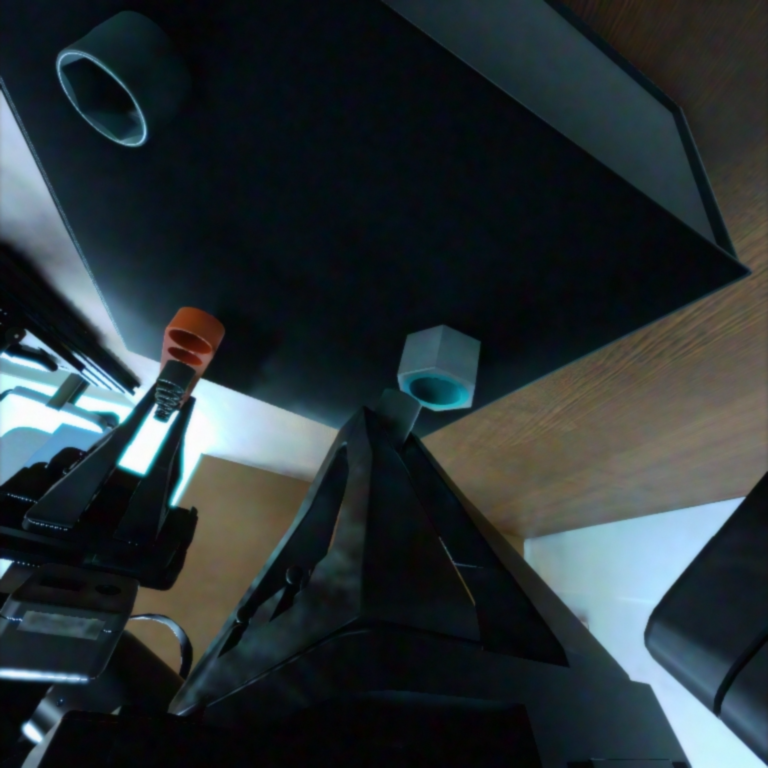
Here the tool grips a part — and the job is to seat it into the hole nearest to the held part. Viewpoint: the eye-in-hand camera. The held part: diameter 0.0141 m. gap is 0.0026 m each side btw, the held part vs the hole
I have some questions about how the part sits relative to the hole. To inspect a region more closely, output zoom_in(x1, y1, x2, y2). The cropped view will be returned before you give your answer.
zoom_in(340, 290, 550, 500)
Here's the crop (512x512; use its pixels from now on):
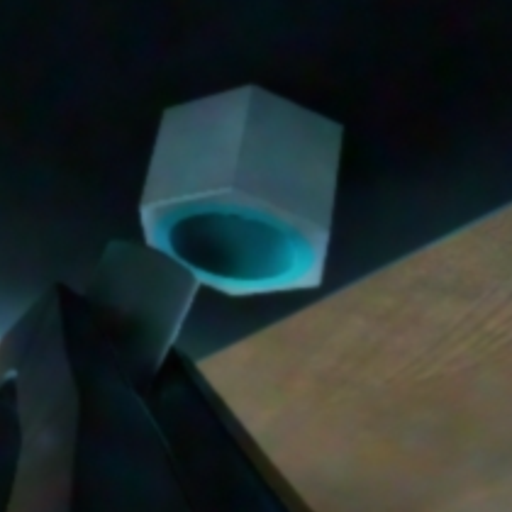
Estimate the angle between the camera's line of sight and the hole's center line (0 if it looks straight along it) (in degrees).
60
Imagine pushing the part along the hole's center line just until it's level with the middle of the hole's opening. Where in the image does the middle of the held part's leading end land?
x=164, y=221
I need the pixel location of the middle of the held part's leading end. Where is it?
x=155, y=260
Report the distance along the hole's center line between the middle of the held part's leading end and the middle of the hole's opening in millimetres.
6.6 mm
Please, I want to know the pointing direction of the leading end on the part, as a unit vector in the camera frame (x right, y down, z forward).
[0.43, -0.87, 0.23]
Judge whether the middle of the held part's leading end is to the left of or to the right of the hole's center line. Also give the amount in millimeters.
10.5 mm left
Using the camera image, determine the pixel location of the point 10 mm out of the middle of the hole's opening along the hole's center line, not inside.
x=220, y=308
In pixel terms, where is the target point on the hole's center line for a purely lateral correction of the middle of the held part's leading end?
x=224, y=287
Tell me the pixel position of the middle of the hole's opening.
x=232, y=248
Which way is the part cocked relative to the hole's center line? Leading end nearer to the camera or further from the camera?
Nearer
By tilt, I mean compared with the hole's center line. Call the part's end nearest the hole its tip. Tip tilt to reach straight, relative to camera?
14° away from the camera.
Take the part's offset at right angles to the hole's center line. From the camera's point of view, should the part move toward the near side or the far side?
Toward the far side.
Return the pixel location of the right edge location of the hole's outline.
x=296, y=262
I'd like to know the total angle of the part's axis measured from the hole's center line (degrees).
18
